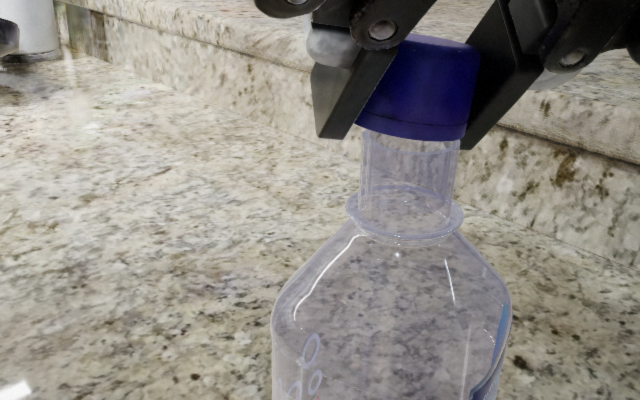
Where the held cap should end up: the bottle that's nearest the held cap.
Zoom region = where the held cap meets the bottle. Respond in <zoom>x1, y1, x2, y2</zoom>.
<zoom>280, 0, 480, 200</zoom>
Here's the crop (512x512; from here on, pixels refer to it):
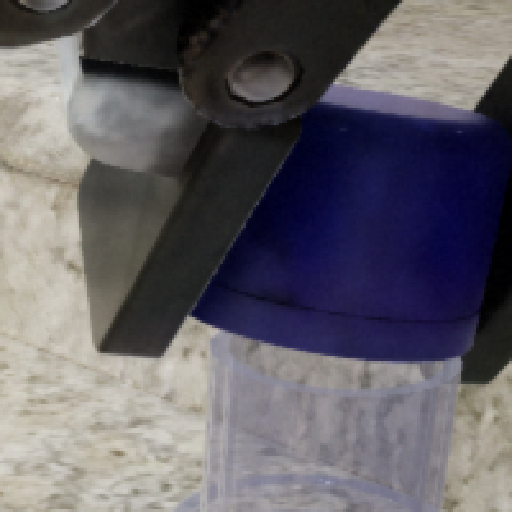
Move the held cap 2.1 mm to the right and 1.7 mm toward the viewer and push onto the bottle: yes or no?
No. Swing the held cap's top 6° to the left and 5° toward the viewer, pivoting on its bottom. Then make that move, and guide it straight on.
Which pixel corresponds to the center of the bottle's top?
x=334, y=351
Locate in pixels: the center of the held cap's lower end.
x=317, y=318
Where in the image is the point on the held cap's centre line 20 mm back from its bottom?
x=356, y=118
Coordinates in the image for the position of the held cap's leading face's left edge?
x=166, y=292
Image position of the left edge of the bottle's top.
x=209, y=341
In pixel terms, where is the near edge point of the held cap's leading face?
x=314, y=354
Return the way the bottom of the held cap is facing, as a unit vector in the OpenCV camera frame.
[-0.14, 0.93, 0.35]
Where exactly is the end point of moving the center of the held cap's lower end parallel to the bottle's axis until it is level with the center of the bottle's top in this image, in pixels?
x=315, y=344
